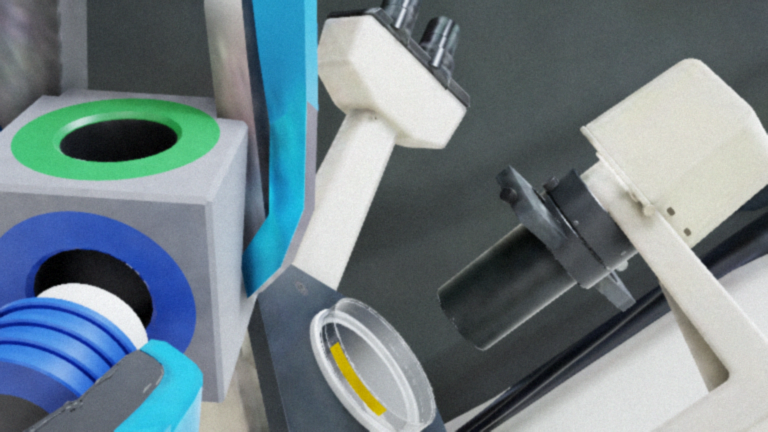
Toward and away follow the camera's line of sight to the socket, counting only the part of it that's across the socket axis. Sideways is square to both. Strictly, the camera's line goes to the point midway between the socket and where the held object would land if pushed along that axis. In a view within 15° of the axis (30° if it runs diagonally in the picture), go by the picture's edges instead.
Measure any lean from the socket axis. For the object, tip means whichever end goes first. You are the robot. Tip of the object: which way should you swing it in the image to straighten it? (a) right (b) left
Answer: b
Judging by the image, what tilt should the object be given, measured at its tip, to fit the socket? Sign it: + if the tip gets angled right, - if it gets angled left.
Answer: -4°
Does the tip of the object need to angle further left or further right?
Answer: Further left
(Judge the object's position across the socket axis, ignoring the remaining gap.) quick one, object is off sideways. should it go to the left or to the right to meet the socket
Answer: to the left
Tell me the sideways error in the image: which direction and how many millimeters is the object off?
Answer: Right, 4 mm
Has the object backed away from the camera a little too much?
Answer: No
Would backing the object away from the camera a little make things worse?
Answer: No
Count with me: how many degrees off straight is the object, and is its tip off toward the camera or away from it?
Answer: 2 degrees, away from the camera.
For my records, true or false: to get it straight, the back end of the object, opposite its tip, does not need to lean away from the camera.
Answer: False
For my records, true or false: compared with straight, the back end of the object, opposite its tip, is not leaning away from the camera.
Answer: True
